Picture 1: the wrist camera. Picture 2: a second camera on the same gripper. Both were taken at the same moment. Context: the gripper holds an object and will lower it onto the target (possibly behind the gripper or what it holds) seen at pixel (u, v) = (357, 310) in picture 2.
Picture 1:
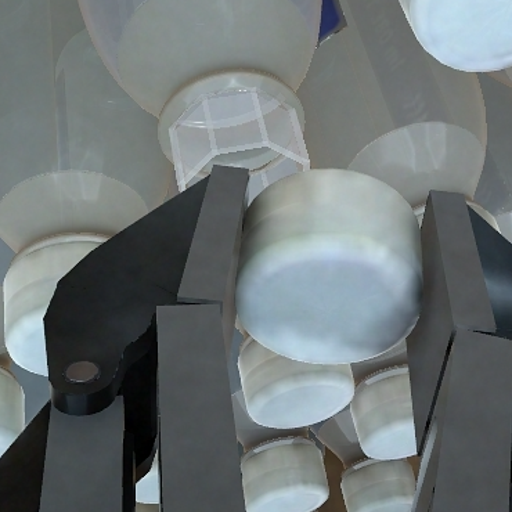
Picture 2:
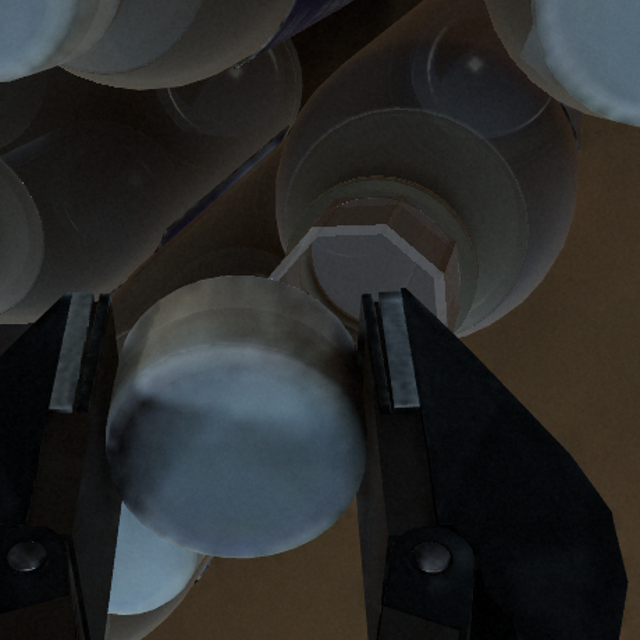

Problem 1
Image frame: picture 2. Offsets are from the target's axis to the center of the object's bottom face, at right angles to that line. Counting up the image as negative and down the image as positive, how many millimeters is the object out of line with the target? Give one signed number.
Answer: +4.9 mm
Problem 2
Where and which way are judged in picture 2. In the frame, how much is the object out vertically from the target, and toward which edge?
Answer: 4.9 mm, toward the bottom edge
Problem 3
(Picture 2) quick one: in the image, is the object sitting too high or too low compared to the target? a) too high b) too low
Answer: b
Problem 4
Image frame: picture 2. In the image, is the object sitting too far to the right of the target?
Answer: No
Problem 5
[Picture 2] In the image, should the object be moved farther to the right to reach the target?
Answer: Yes
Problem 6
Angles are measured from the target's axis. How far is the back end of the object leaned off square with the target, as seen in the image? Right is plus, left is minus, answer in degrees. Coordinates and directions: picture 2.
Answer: 15°
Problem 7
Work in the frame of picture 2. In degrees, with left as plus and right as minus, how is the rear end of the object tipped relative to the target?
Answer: -15°
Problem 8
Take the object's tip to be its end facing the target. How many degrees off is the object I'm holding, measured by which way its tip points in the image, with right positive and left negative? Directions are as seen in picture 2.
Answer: -15°
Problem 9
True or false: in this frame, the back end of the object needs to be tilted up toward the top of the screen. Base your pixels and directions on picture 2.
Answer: True
